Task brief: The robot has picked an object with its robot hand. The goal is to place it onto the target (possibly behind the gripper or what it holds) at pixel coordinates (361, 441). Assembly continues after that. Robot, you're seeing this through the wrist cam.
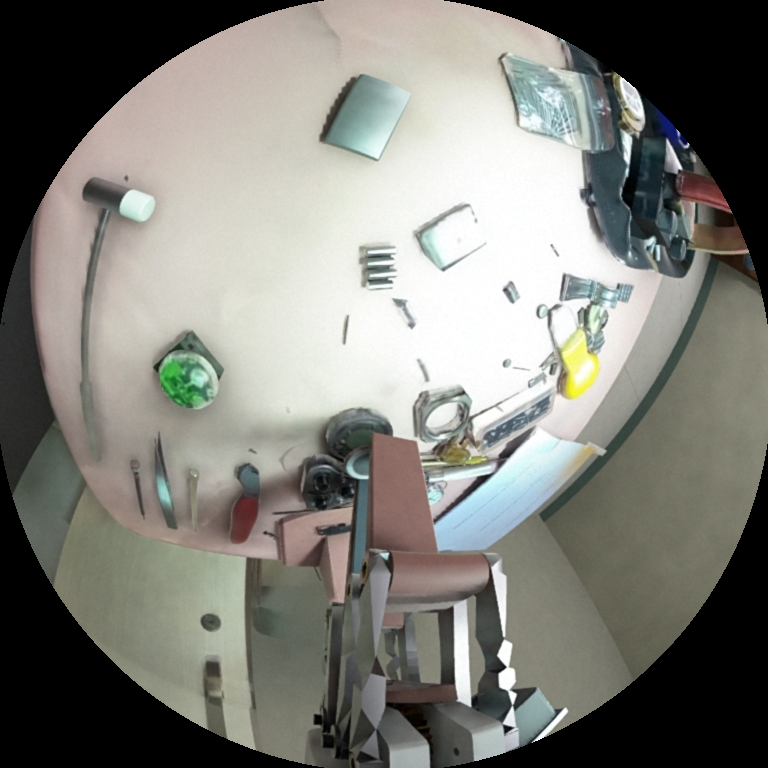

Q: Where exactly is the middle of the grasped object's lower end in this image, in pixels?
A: (368, 460)
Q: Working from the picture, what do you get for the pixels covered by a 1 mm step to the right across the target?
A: 2.0
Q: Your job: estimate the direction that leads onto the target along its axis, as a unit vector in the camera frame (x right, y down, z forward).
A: [-0.27, -0.56, 0.78]
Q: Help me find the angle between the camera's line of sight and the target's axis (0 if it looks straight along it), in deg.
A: 48°
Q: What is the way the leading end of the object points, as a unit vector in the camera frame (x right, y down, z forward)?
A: [-0.24, -0.55, 0.80]
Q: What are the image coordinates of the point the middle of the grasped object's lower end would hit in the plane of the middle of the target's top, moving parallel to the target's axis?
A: (363, 446)
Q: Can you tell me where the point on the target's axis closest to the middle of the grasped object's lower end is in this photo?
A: (365, 455)
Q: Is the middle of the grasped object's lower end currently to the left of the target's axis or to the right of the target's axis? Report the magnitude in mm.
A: Right, 0.3 mm
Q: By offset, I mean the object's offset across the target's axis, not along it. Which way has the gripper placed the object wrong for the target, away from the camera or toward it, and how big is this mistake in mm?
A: Away from the camera, 4.2 mm.
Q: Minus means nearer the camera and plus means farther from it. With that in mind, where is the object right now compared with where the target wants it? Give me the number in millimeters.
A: +4.2 mm
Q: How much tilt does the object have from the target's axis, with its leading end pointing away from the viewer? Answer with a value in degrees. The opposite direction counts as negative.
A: 1
